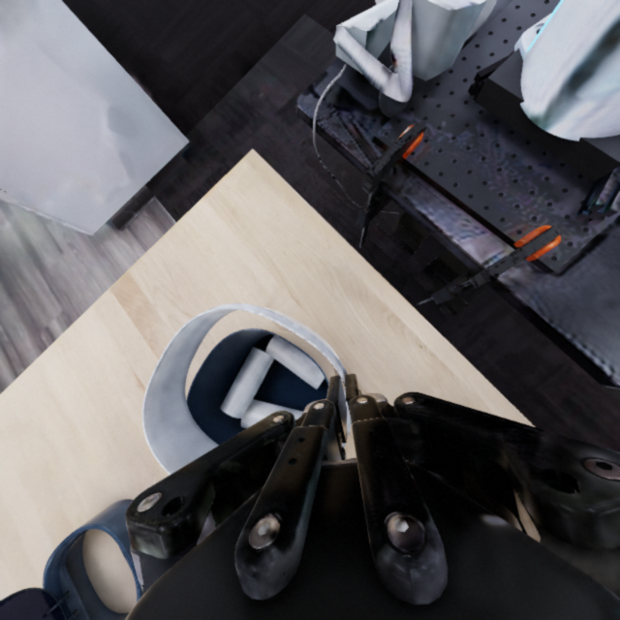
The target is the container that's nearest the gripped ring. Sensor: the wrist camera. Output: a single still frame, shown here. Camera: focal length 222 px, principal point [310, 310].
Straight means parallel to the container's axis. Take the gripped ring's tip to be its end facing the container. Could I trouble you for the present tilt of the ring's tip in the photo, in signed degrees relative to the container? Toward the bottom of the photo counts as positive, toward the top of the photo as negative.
-10°
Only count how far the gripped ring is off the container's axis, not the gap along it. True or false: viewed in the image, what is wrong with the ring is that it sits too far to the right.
True
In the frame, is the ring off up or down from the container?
up
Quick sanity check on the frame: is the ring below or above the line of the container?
Above
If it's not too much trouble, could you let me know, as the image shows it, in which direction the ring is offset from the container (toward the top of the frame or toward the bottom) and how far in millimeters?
Toward the top of the frame, 20.9 mm
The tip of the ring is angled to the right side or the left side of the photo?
It is angled to the left side.
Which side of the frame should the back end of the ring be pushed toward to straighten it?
Left
